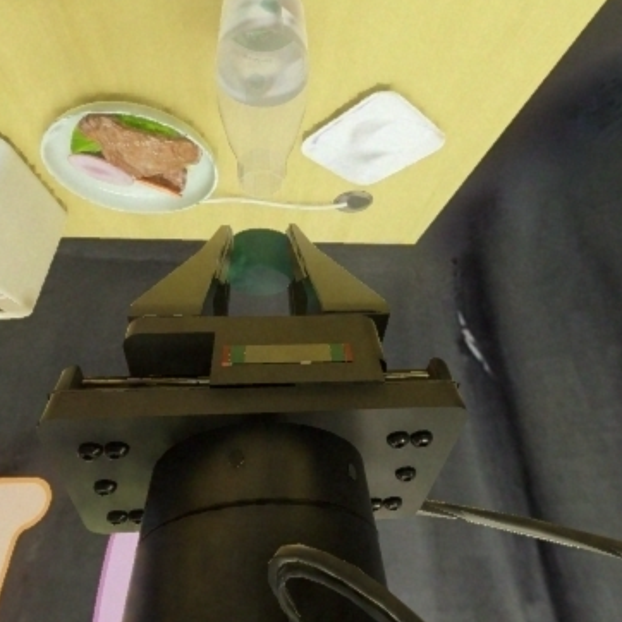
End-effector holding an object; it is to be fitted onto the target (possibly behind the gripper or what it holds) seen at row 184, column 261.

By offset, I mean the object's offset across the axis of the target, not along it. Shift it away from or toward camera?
Toward

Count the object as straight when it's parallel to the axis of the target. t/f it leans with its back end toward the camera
true
